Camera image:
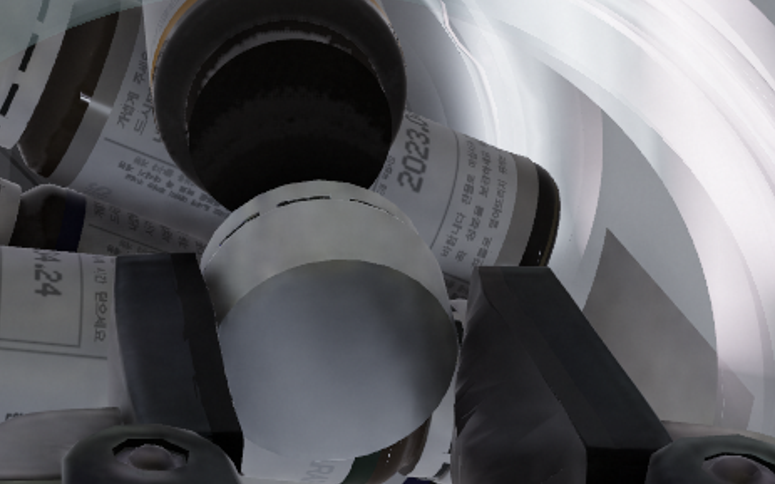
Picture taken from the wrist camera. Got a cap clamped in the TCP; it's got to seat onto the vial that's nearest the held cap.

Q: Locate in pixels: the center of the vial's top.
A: (289, 135)

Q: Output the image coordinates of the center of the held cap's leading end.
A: (311, 278)

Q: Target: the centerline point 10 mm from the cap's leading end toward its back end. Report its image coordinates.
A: (326, 341)

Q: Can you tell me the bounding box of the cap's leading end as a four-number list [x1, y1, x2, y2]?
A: [197, 180, 426, 371]

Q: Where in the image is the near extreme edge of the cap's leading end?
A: (287, 182)

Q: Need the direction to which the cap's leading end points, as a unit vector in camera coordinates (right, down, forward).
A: [0.02, -0.52, 0.85]

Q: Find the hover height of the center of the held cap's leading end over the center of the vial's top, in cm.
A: 0.5

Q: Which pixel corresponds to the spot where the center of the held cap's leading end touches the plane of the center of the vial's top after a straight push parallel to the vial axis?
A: (305, 254)

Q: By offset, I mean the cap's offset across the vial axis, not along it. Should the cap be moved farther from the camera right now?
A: No

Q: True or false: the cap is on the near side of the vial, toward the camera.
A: False

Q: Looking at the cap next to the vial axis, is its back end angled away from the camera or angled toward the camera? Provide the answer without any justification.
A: Away
